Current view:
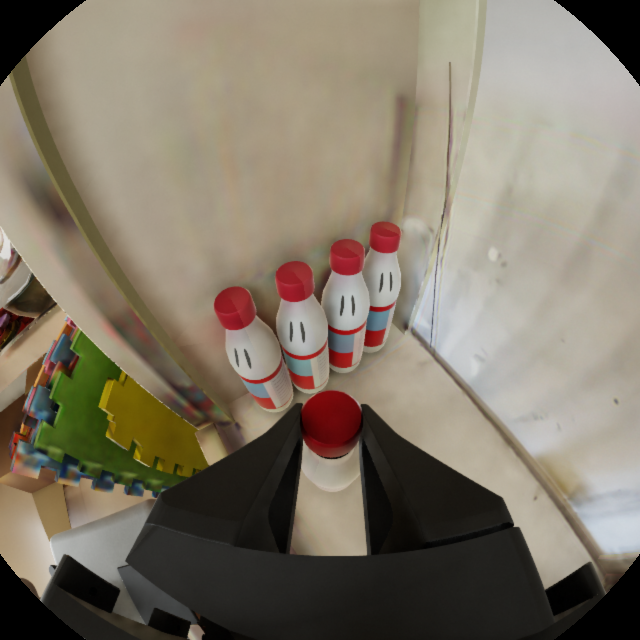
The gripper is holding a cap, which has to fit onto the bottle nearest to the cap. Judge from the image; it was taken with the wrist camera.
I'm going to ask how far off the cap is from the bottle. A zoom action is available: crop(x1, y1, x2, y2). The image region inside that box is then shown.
crop(260, 380, 370, 490)
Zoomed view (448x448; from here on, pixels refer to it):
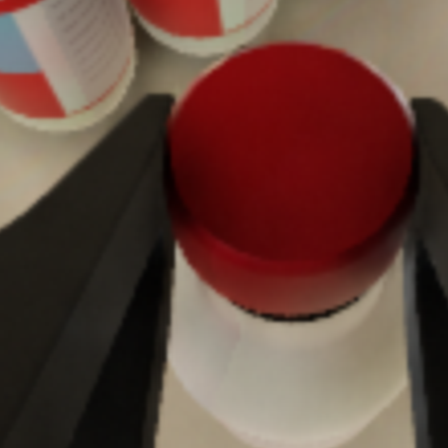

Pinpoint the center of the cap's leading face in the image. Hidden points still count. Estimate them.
(290, 200)

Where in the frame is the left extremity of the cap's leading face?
(168, 200)

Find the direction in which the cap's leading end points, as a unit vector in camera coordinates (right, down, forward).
[0.03, 0.68, 0.73]

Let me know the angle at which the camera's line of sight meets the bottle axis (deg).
14°

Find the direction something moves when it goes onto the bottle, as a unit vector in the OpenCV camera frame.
[0.04, 0.61, 0.79]

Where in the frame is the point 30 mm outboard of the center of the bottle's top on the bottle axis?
(292, 138)

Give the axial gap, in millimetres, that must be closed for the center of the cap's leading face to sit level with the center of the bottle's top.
Unclear from nearly end-on: about 0 to 6 mm. A look from the side would settle it.

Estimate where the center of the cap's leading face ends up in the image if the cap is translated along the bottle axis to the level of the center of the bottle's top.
(290, 206)

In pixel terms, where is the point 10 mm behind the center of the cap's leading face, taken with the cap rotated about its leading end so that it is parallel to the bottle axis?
(289, 173)

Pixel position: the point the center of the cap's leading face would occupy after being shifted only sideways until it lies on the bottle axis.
(293, 219)

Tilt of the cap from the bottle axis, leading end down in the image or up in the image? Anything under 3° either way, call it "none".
down

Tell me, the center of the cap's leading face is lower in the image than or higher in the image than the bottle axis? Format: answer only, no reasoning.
higher

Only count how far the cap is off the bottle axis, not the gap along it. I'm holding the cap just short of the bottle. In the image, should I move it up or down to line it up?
down

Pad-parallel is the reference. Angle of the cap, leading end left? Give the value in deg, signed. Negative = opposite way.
0

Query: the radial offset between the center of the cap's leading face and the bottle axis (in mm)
2.1 mm
